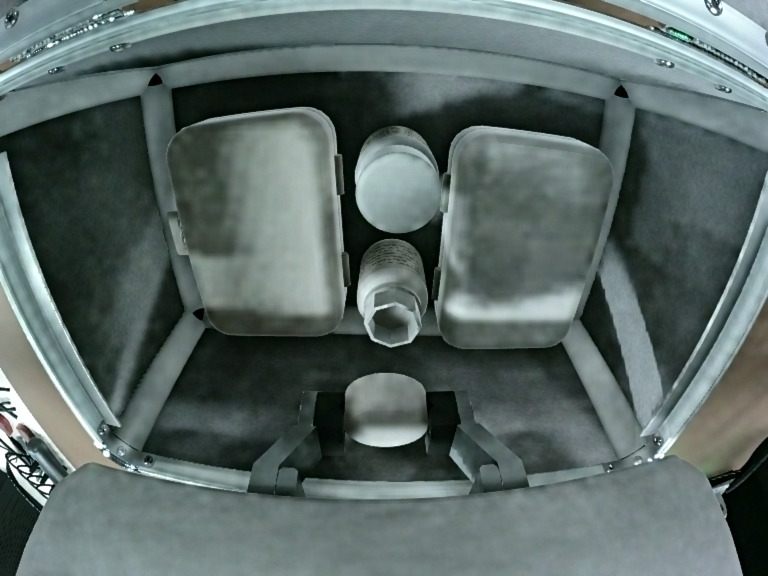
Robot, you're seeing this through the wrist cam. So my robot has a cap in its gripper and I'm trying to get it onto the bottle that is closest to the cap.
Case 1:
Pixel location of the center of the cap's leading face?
(385,396)
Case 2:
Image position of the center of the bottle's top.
(393,325)
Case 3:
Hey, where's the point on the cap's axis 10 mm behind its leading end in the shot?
(385,419)
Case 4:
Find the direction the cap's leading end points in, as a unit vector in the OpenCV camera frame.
[-0.01, -0.65, 0.76]
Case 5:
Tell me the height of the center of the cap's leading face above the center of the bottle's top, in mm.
33.0
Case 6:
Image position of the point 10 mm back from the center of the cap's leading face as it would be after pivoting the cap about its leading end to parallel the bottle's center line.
(385,417)
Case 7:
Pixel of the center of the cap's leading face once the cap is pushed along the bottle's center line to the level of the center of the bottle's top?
(385,338)
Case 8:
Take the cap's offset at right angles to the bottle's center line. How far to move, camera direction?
7.1 mm toward the camera.
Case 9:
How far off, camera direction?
7.1 mm too far from the camera.
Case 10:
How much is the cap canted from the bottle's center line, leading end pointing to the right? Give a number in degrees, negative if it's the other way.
-1
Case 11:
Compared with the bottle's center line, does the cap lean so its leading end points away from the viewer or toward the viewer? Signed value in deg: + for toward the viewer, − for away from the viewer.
8
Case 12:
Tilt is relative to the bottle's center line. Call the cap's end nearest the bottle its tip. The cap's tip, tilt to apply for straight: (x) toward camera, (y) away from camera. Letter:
y
